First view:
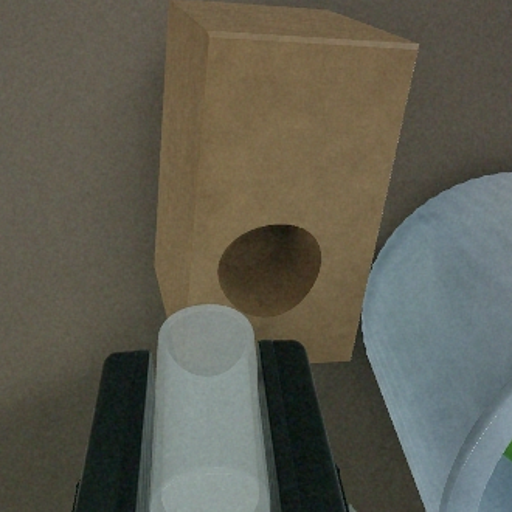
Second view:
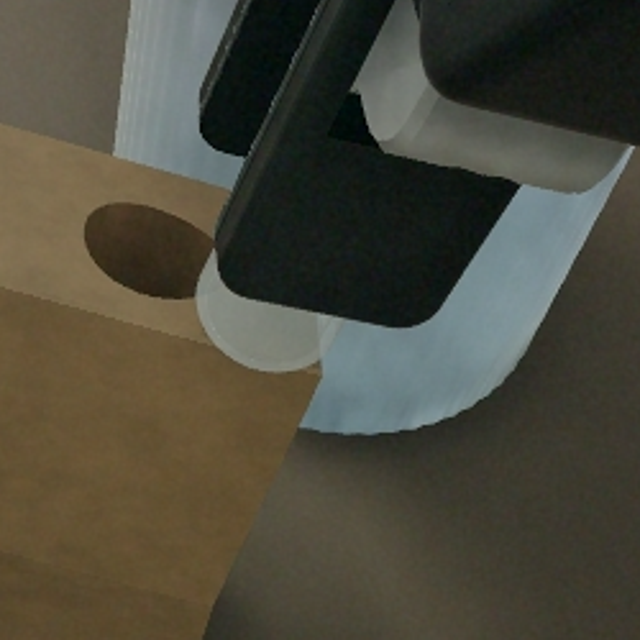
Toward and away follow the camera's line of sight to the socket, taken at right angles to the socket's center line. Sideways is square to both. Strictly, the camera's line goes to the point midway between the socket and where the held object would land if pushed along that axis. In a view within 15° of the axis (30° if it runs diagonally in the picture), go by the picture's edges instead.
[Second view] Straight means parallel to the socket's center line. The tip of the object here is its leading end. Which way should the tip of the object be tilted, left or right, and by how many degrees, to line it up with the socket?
Right, 3 degrees
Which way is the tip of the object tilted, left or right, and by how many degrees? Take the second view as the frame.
Left, 3 degrees
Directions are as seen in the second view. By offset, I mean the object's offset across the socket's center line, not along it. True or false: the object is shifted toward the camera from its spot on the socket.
True
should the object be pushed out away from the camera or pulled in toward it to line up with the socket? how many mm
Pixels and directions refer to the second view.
pushed out away from the camera, 7.7 mm
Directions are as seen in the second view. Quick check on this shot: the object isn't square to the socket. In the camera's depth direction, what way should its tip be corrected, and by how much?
Toward the camera, 10°
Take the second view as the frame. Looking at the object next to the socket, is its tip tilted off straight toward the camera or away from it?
Its tip is tilted off away from the camera.
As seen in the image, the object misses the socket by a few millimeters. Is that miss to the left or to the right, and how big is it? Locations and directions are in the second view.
To the right, 13.7 mm
